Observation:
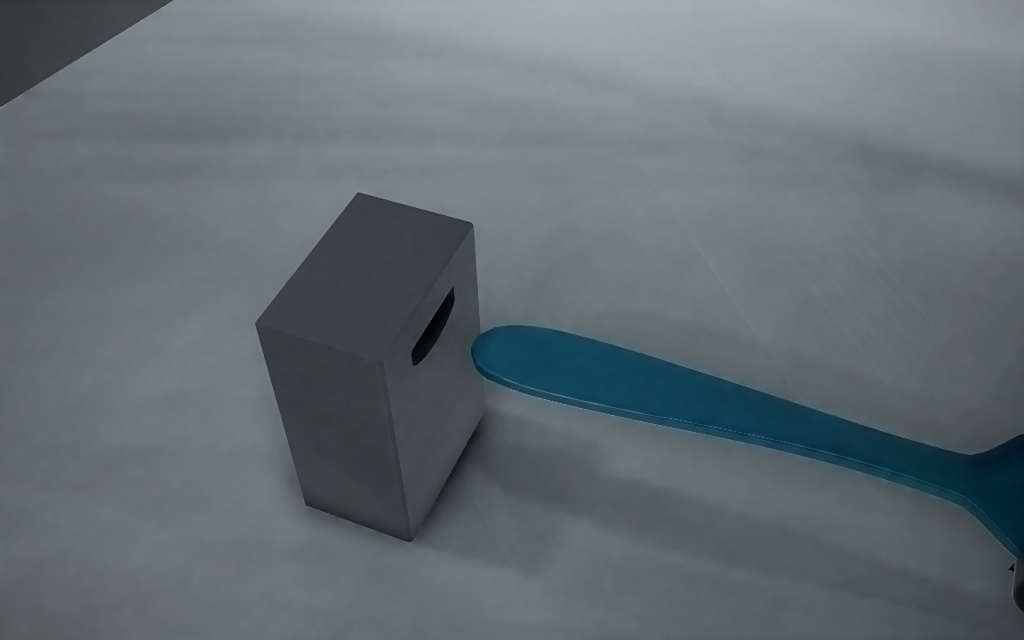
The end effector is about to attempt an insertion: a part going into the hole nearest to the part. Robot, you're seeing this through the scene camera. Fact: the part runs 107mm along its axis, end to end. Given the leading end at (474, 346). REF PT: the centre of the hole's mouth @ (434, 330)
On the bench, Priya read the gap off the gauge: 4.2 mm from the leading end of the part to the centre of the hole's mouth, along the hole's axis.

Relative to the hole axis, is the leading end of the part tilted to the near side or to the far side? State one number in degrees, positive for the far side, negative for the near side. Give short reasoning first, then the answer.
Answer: If it were straight, the part would be seen about 72° from end-on
It's seen about 76° from end-on
Its back end leans 76 - 72 = 4° to the far side, so its leading end points to the near side
Answer: -4
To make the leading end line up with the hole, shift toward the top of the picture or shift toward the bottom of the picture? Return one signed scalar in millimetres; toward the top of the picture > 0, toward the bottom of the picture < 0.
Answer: 0.5
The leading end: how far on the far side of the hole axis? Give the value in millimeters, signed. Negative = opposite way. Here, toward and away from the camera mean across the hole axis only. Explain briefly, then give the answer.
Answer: Leading end at (474, 346), hole at (434, 330)
Gap along the axis ≈ 4.2 mm
Pushed straight in, it lands at (449, 338)
Its miss has a component of 17.1 px to the far side
Scale that way ≈ 2.22 px/mm
Offset = 17.1 / 2.22 = 7.7 mm
Answer: 7.7
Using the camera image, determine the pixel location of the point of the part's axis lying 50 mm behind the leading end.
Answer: (799, 441)
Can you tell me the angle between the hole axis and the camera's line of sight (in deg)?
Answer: 70°
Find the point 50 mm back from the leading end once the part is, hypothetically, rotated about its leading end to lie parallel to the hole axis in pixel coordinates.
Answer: (799, 443)
